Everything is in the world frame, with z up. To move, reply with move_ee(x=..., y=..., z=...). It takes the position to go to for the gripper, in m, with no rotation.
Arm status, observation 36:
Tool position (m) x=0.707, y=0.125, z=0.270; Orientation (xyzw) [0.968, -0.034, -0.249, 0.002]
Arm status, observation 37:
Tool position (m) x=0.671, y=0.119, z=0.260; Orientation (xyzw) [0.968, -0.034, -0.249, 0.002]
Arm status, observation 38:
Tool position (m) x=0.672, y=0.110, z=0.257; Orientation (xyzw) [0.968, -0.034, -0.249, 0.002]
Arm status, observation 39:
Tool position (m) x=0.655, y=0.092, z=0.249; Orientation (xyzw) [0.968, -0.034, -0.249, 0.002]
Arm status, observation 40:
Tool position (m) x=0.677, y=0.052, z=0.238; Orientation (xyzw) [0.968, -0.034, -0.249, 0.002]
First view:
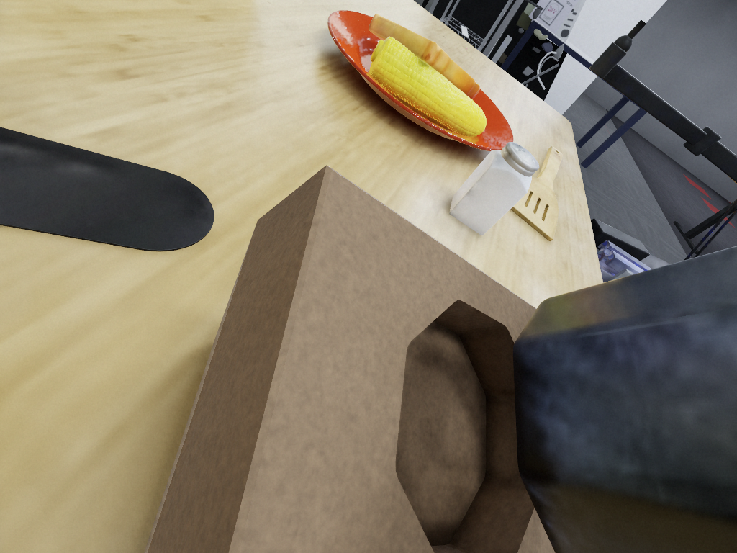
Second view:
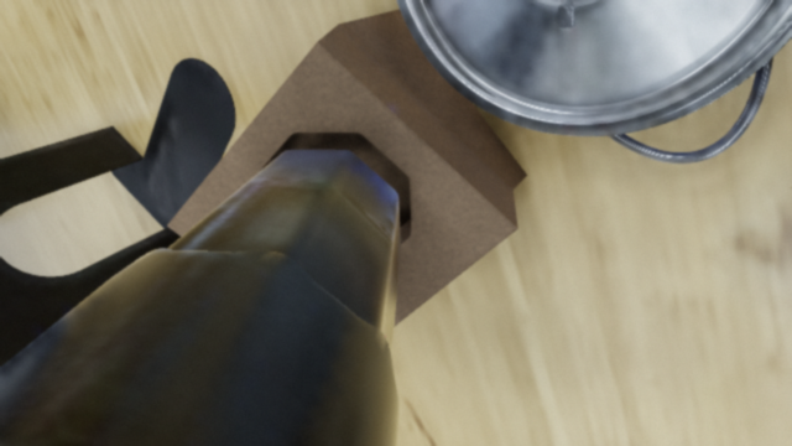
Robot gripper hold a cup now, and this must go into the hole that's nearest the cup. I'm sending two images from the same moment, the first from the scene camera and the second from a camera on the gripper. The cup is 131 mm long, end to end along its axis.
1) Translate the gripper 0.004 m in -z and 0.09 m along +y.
move_ee(x=0.677, y=0.142, z=0.234)
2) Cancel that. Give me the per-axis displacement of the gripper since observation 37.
x=0.006, y=-0.067, z=-0.022
